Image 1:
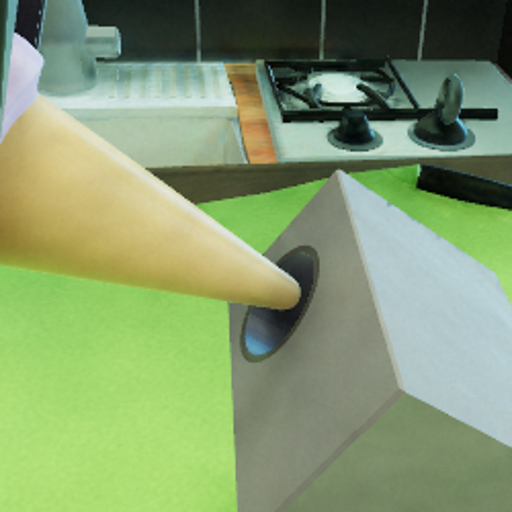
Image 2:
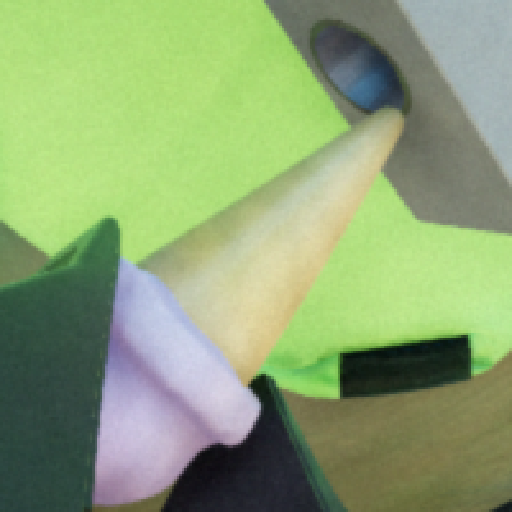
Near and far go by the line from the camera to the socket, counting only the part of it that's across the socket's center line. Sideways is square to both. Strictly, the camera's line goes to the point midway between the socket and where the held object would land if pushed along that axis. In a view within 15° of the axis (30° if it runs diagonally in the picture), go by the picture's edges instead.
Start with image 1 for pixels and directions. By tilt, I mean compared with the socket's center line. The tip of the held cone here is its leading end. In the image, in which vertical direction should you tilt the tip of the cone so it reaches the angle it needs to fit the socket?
Down
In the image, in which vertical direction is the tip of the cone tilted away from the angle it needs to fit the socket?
Up
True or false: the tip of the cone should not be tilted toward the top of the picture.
True
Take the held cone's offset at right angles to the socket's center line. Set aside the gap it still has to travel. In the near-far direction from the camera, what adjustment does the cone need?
Move it farther from the camera.
